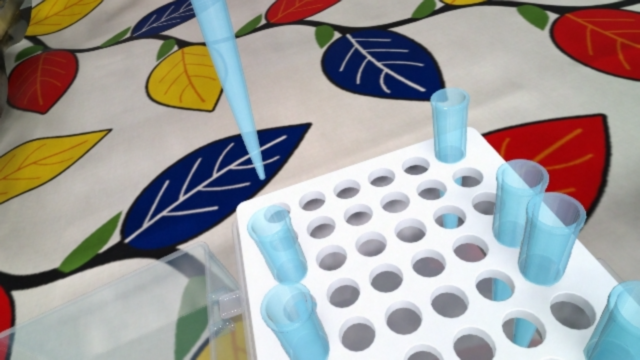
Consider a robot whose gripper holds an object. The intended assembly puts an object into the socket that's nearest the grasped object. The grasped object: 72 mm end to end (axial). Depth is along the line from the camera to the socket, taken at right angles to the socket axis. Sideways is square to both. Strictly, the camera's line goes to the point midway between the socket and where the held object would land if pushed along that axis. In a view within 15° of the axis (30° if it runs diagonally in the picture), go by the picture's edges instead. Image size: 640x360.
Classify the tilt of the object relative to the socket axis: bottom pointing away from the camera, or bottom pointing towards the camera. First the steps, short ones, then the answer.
Bottom at (262, 177)
30 mm back along its center line: (230, 71)
If it were straight, that would be at (221, 82)
The difference has a component of 8.2 px away from the camera
At about 2.1 px/mm, that's 8.2 / 2.1 = 3.9 mm
Its top leans asin(3.9 / 30) = 7° that way, so its bottom points towards the camera
So: Towards
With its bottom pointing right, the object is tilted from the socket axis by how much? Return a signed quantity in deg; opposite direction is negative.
-5
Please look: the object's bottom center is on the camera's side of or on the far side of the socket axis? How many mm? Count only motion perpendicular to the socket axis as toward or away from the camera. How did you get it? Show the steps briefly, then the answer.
Bottom at (262, 177), socket at (277, 211)
Gap along the axis ≈ 12.6 mm
Pushed straight in, it lands at (275, 208)
Its miss has a component of 4.0 px away from the camera
Scale that way ≈ 2.47 px/mm
Offset = 4.0 / 2.47 = 1.6 mm
So: Far side, 1.6 mm
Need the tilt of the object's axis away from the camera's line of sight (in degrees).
57°
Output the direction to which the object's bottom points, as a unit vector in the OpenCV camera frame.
[0.17, 0.80, 0.58]
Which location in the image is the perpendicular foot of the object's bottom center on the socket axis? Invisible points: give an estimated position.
(263, 181)
